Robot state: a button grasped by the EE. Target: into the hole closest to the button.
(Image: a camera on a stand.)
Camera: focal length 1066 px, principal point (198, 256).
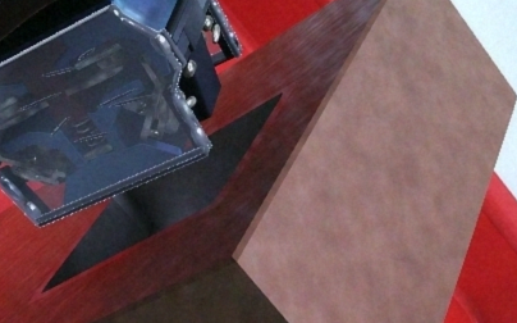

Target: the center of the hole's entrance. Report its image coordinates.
(160, 194)
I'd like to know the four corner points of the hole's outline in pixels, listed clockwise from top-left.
(120, 187), (286, 89), (213, 203), (37, 296)
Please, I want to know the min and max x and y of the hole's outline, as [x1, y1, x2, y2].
[37, 89, 286, 296]
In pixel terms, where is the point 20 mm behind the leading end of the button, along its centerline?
(62, 27)
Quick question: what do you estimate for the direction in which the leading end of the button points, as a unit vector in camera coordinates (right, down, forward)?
[0.53, 0.70, 0.47]
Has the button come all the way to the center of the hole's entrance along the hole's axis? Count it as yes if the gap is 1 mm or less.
No
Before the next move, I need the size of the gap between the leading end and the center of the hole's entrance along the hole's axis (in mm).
9 mm
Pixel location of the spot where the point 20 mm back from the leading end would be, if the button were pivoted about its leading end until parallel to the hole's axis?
(52, 30)
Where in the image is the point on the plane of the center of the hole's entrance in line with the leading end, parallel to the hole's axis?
(180, 181)
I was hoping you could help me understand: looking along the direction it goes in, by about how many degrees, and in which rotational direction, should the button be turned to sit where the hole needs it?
9° clockwise
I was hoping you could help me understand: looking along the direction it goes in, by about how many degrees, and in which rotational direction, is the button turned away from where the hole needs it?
9° counterclockwise
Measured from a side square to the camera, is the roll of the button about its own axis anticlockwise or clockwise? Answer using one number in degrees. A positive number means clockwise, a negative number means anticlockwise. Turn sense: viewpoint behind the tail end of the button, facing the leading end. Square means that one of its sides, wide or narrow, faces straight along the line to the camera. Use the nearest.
+31
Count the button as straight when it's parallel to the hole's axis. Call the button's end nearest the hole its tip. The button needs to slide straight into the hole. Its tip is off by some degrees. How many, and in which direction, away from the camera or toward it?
11 degrees, away from the camera.
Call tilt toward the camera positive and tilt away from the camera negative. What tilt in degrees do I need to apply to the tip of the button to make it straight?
+11°
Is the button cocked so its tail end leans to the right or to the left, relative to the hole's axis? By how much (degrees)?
Right, 3°
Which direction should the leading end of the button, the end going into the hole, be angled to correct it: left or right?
right
